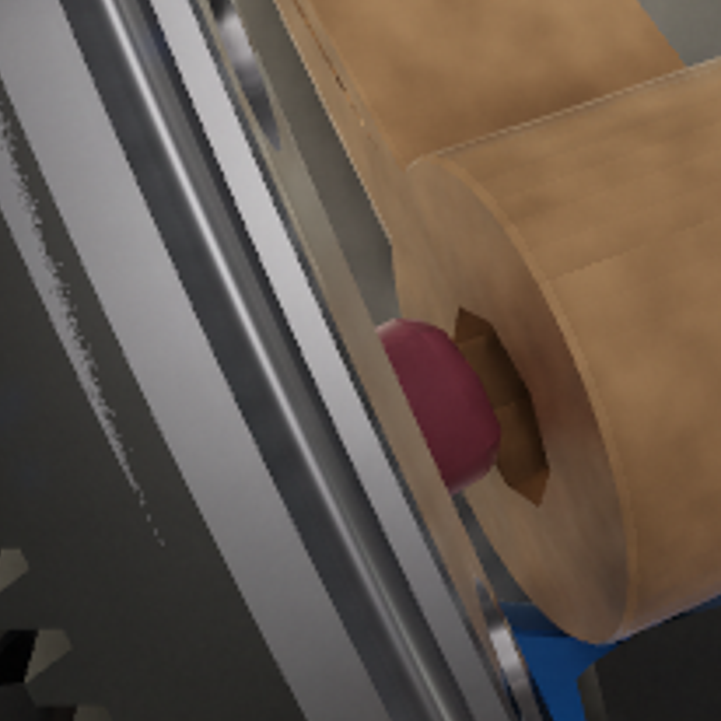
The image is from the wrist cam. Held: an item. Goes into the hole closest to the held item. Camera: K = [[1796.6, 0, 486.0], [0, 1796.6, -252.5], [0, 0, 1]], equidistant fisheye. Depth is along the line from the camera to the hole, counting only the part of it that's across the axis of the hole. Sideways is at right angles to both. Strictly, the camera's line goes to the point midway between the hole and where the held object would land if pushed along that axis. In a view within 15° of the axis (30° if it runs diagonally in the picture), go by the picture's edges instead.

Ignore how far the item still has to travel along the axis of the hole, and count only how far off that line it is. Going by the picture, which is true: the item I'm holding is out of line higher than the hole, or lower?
higher
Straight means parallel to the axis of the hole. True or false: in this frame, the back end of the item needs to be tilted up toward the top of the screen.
True
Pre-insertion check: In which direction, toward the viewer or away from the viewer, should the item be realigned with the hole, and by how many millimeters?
Away from the viewer, 1 mm
